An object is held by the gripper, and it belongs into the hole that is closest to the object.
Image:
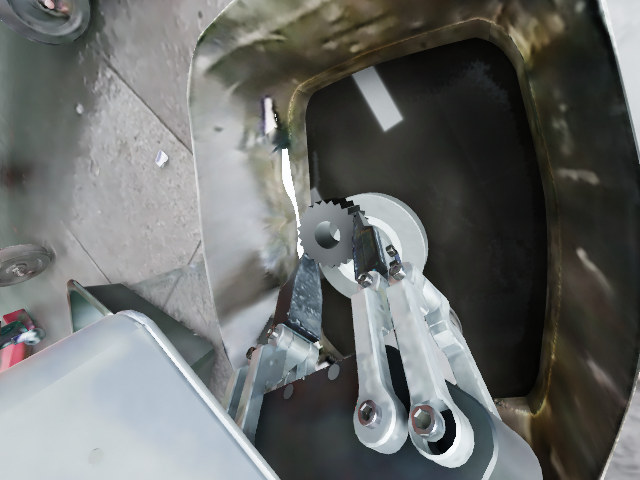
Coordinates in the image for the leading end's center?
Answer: [340, 228]
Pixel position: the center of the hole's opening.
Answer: [365, 251]
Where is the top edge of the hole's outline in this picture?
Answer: [366, 223]
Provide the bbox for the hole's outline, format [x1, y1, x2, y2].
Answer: [338, 223, 394, 279]
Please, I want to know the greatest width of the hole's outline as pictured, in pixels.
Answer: 59 px
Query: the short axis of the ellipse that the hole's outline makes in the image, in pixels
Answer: 53 px
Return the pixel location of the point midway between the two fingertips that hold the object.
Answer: [334, 232]
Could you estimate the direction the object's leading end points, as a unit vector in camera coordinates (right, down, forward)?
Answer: [0.44, -0.21, 0.87]
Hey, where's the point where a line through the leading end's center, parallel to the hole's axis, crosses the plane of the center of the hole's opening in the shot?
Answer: [358, 219]
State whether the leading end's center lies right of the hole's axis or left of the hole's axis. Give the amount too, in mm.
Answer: Left, 5.7 mm
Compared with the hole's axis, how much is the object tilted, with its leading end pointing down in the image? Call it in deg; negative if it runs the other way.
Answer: 1
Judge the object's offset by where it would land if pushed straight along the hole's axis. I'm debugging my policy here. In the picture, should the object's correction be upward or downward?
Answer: Downward
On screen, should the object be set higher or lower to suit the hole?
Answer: lower
